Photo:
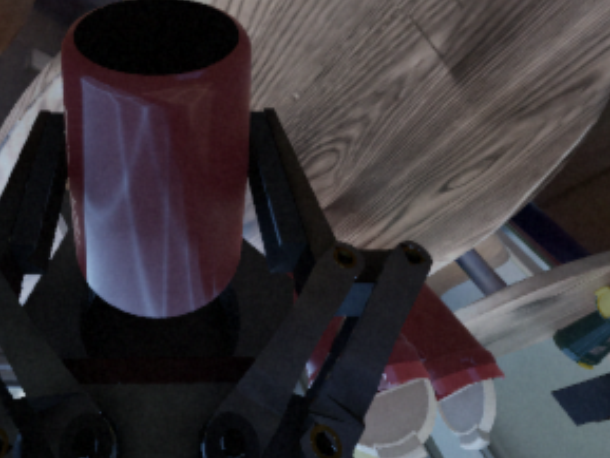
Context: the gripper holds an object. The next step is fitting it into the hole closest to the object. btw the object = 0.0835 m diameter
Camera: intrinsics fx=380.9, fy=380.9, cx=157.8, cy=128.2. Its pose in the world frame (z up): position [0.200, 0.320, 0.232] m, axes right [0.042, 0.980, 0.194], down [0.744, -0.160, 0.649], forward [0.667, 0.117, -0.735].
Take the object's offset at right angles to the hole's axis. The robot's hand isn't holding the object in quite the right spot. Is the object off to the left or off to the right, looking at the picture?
It's off to the left.
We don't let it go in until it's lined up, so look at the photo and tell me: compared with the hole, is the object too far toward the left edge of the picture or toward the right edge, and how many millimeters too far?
Toward the left edge, 4.4 mm
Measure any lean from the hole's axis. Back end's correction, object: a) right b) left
a
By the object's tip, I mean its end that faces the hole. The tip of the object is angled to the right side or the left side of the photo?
It is angled to the right side.
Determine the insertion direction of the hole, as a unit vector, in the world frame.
[1.00, -0.09, 0.00]
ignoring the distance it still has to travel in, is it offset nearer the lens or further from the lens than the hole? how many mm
further from the lens, 19.7 mm
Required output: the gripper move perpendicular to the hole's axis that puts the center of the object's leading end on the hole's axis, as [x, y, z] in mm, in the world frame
[-0.1, -1.3, 20.2]
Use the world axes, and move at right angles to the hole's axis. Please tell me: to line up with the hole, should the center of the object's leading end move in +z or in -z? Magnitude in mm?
+z, 20.2 mm
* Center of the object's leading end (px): (158, 233)
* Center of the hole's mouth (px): (160, 306)
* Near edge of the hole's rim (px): (151, 401)
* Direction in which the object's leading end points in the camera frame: [0.01, 0.75, 0.66]
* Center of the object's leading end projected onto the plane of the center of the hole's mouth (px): (155, 271)
